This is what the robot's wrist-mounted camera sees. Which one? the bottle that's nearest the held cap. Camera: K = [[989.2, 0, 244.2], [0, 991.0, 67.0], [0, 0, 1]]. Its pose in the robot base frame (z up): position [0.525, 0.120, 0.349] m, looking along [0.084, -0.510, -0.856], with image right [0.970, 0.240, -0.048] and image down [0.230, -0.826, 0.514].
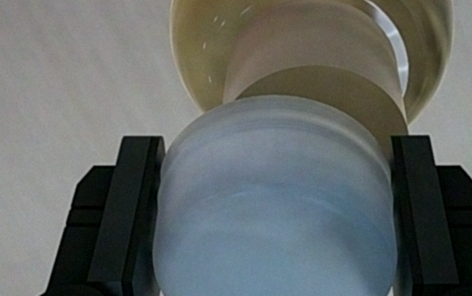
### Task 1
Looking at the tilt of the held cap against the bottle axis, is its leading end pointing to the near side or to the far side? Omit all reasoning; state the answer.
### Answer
near side
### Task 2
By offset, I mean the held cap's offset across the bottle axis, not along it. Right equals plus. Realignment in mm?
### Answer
6.8 mm
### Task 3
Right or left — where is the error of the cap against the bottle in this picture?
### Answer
Left
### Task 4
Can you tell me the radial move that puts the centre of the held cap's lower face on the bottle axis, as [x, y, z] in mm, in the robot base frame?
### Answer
[6.1, 3.5, 0.0]
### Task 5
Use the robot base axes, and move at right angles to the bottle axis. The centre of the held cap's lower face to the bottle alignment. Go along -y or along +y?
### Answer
+y
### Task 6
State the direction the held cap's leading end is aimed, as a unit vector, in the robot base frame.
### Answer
[-0.02, 0.04, -1.00]
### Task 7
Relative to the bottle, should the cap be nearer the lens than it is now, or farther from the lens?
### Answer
Nearer
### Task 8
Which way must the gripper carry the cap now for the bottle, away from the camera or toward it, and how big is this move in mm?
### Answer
Toward the camera, 1.8 mm.
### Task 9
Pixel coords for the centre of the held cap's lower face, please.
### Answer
[275, 189]
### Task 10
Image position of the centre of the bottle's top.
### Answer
[313, 147]
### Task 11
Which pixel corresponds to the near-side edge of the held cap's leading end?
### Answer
[274, 93]
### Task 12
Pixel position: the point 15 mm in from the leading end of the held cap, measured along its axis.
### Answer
[274, 249]
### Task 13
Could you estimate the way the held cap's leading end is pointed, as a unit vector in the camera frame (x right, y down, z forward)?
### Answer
[0.03, -0.56, 0.83]
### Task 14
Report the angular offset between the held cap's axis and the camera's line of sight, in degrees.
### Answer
41 degrees
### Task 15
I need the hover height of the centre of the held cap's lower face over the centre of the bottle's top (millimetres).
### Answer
10.2 mm
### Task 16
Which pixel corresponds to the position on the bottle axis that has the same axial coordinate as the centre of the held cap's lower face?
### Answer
[313, 181]
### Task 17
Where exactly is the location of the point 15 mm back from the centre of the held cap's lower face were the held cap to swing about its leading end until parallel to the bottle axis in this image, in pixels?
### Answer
[273, 245]
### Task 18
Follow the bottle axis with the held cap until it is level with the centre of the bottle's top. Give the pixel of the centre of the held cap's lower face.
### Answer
[276, 154]
